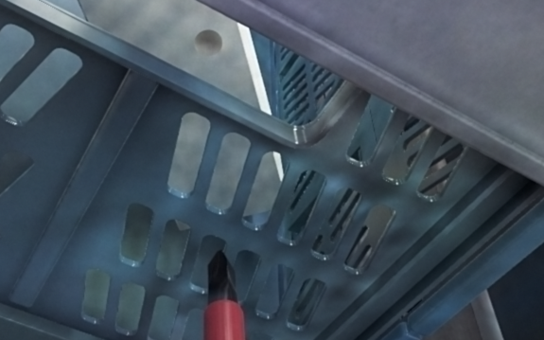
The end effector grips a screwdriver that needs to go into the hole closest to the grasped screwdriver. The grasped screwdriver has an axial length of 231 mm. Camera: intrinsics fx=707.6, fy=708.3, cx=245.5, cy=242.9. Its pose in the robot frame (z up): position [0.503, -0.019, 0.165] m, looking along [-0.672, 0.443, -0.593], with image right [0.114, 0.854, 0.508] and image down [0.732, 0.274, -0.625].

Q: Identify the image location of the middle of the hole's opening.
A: (208, 43)

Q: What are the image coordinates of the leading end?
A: (220, 251)

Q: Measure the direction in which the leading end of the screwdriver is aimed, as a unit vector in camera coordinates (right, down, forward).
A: [-0.06, -0.72, 0.69]

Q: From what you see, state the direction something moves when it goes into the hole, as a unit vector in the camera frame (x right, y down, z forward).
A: [-0.07, -0.72, 0.69]

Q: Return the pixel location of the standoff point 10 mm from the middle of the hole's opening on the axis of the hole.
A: (209, 61)

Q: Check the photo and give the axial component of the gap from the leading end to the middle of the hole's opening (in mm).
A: 84.4

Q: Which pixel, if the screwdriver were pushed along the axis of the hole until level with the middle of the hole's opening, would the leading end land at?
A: (207, 36)

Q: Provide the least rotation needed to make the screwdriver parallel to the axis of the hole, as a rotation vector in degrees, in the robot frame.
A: [0, -1, 0]

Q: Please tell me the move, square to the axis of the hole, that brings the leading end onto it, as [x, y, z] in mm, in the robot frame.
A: [0.1, 1.2, -1.8]

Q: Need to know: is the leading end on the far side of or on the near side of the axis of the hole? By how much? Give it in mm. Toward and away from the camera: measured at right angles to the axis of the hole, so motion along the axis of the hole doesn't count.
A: 2.2 mm to the near side

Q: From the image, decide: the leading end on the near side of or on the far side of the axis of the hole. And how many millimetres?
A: 2.2 mm to the near side

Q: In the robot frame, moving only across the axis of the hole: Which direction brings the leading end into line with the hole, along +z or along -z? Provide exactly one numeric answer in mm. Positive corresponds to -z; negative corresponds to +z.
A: 1.8

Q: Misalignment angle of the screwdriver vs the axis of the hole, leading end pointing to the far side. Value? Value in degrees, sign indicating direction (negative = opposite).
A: 0

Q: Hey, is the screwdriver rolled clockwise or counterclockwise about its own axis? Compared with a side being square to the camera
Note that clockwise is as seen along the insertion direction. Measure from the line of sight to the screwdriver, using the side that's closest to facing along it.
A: Counterclockwise
